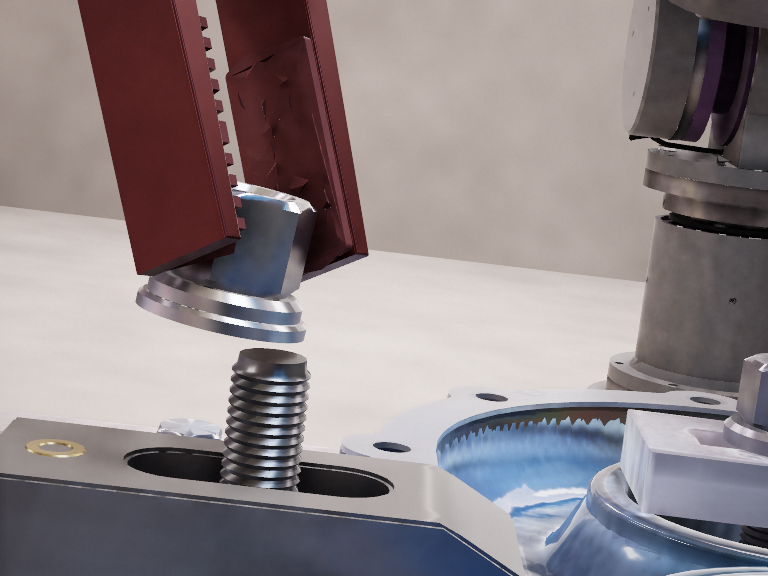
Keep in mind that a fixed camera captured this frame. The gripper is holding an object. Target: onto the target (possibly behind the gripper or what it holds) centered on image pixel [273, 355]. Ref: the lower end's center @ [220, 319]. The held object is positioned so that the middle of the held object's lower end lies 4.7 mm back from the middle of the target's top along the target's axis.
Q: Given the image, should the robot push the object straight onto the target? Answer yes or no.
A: No. Swing the object's upper end 7 degrees left and 3 degrees towards the camera, pivoting on its lower end. Move the object 10.5 mm right and 4.5 mm towards the camera. Then slide it straight on.
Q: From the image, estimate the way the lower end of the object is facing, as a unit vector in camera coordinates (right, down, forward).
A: [-0.24, 0.97, 0.11]
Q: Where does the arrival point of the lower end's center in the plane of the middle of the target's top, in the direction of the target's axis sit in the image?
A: [217, 344]
